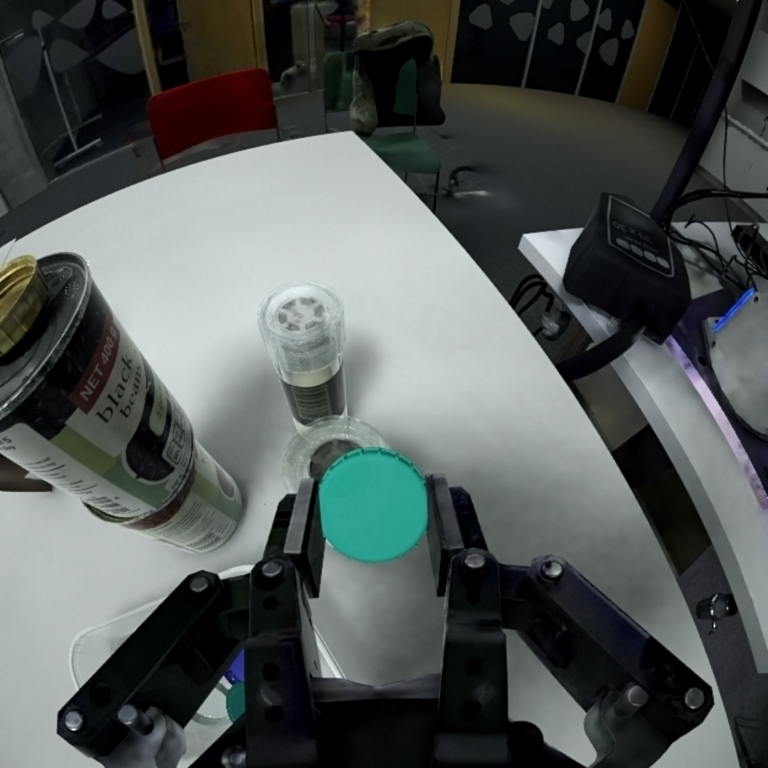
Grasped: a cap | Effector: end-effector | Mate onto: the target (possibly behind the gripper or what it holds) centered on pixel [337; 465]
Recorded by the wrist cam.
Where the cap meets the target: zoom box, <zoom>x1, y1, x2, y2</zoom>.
<zoom>230, 380, 570, 720</zoom>
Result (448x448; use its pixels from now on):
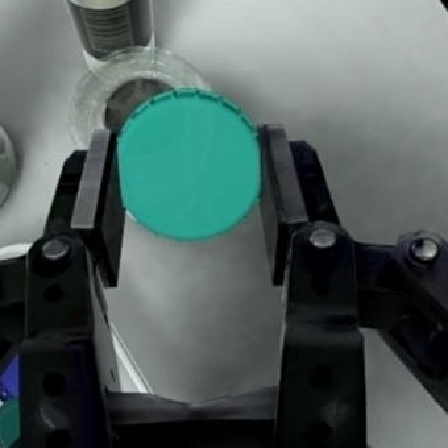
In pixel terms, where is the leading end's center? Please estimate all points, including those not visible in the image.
(189, 162)
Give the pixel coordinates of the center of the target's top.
(141, 112)
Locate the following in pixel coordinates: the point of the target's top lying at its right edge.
(216, 105)
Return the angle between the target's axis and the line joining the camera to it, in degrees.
20 deg
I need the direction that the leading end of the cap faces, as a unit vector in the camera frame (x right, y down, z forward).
[-0.01, 0.08, 1.00]
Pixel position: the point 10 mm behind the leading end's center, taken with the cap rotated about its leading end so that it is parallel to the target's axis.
(189, 152)
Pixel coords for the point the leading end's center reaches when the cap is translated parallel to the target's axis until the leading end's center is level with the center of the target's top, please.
(188, 172)
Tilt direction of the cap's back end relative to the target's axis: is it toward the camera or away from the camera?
Toward
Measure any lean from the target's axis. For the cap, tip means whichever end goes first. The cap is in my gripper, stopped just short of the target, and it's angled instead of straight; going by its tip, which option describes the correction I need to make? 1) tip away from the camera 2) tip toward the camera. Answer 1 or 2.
2
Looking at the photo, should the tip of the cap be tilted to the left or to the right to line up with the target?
To the left.
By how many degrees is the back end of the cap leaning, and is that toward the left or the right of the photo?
5°, toward the left.
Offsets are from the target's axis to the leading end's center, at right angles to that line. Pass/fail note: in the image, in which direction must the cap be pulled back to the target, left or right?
Left
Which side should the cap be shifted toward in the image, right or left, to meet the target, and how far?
Left, 12.4 mm
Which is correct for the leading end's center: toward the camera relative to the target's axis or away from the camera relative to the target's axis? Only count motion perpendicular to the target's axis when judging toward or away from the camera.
Toward
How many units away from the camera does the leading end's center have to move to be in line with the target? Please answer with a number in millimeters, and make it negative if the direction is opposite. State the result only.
20.4
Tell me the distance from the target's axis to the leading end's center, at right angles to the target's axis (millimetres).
23.8 mm
